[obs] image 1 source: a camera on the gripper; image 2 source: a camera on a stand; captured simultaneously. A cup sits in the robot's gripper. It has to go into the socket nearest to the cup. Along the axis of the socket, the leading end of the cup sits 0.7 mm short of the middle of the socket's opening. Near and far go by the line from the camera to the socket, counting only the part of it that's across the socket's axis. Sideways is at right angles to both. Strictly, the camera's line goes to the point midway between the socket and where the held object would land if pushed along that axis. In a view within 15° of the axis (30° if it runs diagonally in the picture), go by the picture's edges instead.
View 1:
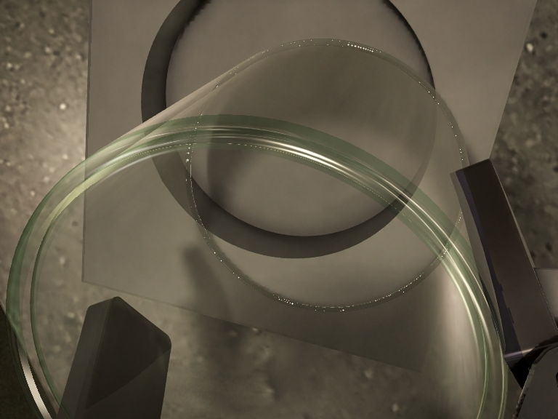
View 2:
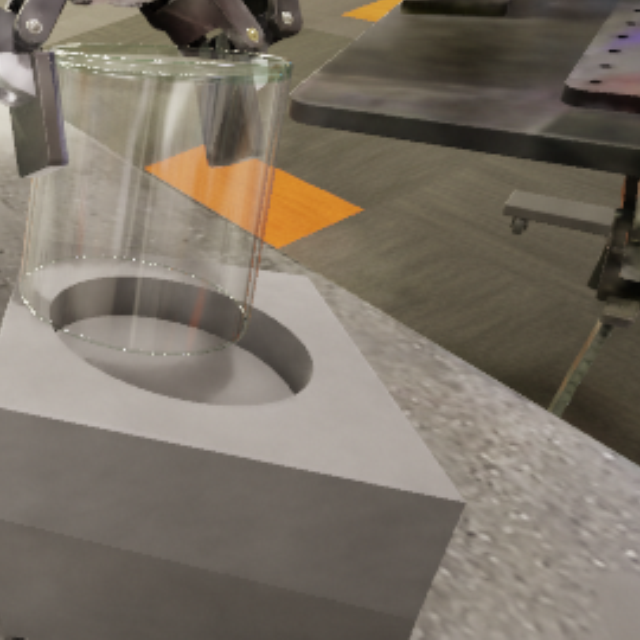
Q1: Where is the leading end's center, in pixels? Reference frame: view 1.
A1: [321, 185]
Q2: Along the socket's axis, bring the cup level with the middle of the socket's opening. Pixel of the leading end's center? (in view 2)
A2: [128, 302]
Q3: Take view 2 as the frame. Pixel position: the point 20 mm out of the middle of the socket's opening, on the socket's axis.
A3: [184, 276]
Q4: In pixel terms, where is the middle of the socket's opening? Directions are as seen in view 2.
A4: [173, 329]
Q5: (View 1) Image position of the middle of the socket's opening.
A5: [280, 120]
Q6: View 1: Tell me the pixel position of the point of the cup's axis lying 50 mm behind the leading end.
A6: [287, 260]
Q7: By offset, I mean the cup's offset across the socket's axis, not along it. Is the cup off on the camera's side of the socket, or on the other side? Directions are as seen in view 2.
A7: the other side
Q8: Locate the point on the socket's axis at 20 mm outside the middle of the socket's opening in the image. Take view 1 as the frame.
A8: [262, 136]
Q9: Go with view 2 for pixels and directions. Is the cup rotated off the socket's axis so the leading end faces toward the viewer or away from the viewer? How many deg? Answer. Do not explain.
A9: 0°
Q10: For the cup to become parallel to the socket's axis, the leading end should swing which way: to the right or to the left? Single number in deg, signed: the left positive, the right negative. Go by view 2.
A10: 1
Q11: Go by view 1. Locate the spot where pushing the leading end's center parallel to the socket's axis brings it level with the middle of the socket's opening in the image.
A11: [321, 184]
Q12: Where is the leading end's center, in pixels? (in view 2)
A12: [128, 300]
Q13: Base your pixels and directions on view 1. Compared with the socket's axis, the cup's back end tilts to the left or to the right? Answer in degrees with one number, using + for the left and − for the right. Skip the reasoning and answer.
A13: -1
